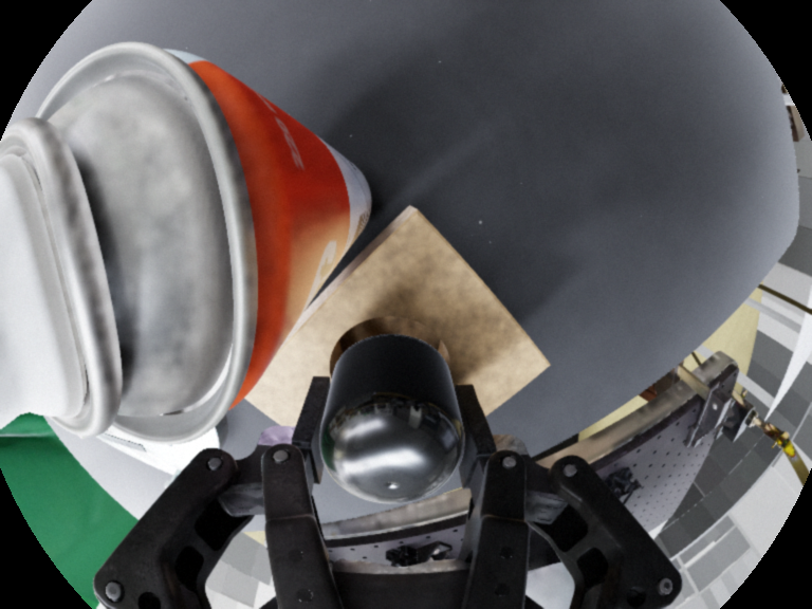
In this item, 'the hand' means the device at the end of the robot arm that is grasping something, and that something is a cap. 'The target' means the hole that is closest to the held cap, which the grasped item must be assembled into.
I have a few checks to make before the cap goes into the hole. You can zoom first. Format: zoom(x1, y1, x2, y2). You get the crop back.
zoom(250, 240, 570, 560)
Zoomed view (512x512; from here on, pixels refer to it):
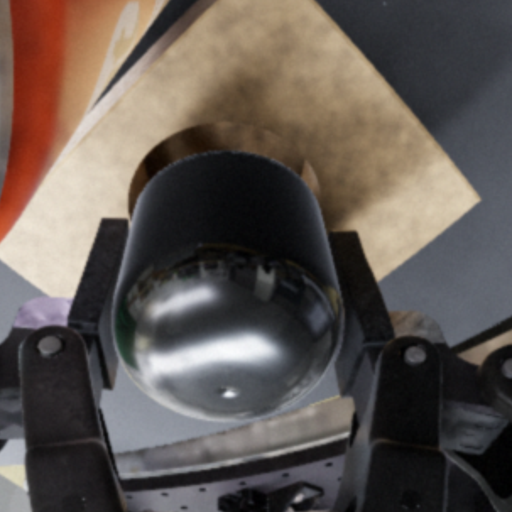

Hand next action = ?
Shift the cap 3.9 mm towards the camera. Then slide it straight in.

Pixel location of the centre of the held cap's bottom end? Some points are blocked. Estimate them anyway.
[227, 233]

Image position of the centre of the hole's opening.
[224, 211]

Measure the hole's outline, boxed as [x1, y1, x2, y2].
[128, 122, 321, 283]

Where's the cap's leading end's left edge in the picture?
[133, 232]

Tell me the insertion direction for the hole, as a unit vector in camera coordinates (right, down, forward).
[-0.05, -0.36, 0.93]

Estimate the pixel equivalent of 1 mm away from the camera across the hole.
2.9

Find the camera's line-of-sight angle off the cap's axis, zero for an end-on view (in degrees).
38

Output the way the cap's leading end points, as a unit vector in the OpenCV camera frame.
[-0.04, -0.38, 0.92]

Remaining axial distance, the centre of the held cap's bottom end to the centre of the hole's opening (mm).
5.3 mm

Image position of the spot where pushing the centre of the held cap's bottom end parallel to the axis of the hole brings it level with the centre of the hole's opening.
[227, 222]

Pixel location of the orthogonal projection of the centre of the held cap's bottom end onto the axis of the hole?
[224, 222]
